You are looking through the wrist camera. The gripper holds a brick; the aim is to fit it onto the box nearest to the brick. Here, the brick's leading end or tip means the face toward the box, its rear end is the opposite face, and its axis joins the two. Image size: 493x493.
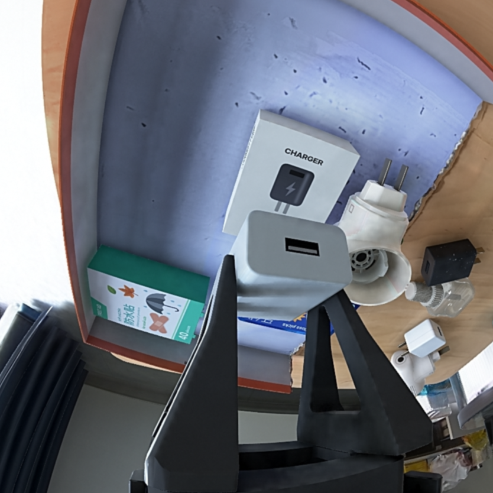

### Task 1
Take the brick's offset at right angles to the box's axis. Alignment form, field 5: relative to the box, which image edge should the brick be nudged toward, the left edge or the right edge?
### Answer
Right edge
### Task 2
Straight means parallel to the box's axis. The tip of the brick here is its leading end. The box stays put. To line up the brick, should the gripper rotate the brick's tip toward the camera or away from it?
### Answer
Rotate the tip 21° away from the camera.
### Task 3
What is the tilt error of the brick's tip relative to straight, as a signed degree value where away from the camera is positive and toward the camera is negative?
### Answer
-21°
